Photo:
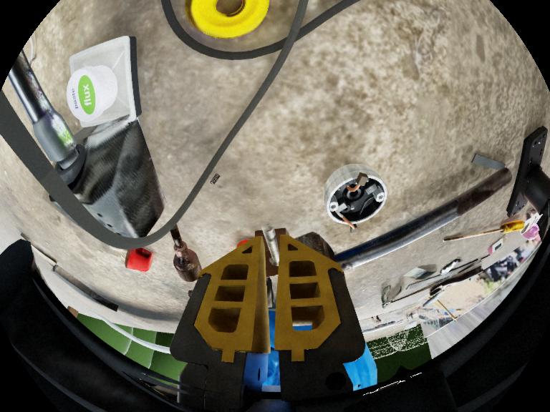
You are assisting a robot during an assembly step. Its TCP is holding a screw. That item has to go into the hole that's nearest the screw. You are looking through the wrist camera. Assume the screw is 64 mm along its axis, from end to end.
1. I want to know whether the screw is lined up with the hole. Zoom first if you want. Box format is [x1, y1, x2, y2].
[230, 220, 330, 320]
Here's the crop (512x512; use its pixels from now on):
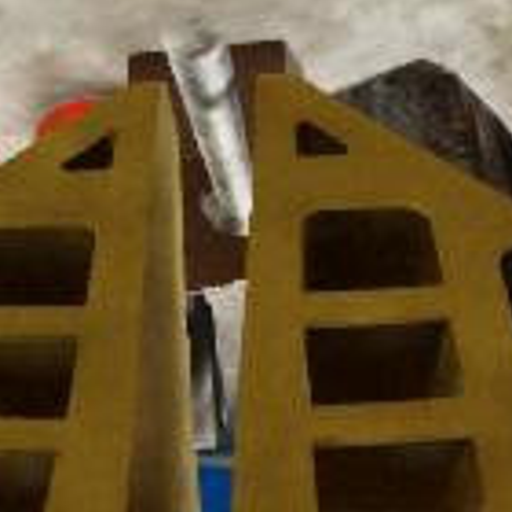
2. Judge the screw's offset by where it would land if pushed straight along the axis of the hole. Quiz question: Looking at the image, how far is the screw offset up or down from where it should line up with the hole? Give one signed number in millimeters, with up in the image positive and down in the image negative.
-2 mm
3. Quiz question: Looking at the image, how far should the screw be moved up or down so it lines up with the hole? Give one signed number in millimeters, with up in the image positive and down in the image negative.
+2 mm
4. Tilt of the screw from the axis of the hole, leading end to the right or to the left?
right
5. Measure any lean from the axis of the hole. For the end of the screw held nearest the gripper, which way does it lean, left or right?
left
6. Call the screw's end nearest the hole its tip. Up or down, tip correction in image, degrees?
Up 11°
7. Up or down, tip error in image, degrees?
Down 11°
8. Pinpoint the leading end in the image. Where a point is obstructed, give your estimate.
(241, 210)
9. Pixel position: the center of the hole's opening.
(239, 204)
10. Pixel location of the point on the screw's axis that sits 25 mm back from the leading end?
(228, 161)
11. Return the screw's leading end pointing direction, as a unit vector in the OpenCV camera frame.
[0.07, 0.48, 0.88]
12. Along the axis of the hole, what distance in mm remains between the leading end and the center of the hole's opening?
Hard to tell from nearly end-on: roughly 16 to 35 mm. A look from the side would help.
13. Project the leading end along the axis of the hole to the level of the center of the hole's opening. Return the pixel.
(242, 216)
